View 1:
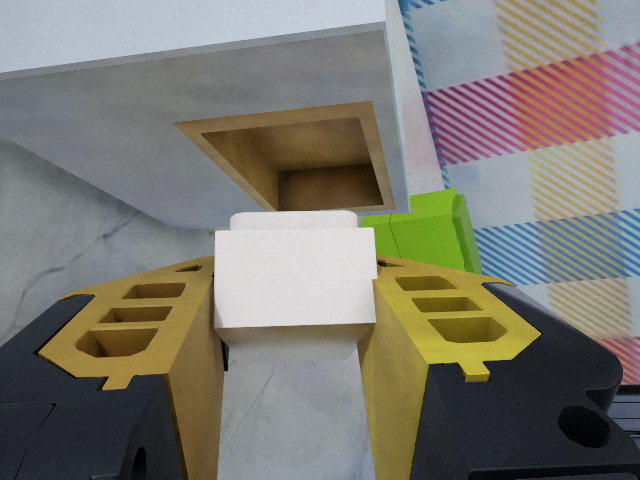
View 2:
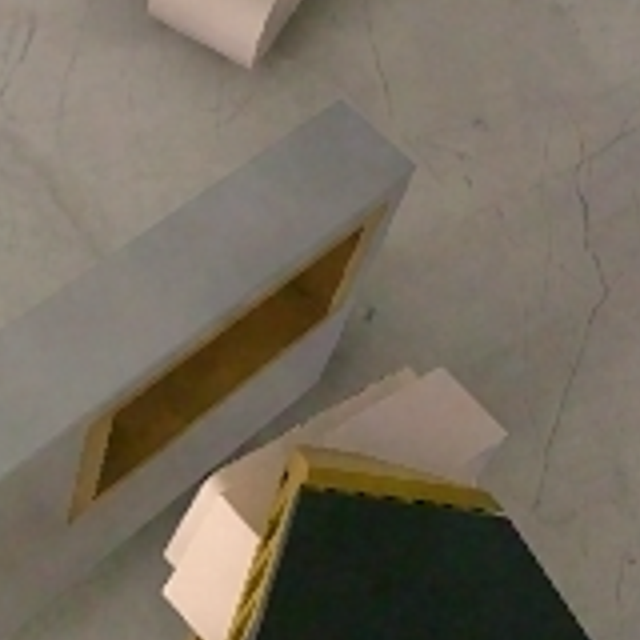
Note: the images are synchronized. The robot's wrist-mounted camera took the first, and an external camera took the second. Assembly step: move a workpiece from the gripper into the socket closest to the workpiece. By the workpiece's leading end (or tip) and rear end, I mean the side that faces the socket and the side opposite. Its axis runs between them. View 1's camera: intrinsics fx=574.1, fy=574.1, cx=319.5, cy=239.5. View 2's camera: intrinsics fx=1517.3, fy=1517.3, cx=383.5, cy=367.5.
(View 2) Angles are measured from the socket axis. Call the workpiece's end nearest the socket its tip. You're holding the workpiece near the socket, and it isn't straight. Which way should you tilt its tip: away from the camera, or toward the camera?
toward

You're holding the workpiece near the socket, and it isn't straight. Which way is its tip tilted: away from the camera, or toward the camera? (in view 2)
away

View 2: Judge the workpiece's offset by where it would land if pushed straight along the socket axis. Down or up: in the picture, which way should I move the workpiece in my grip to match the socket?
up

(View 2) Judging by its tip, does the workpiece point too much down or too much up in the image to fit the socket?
up

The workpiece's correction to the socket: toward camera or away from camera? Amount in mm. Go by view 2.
Toward camera, 2 mm.

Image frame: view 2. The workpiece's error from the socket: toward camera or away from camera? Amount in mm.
Away from camera, 2 mm.
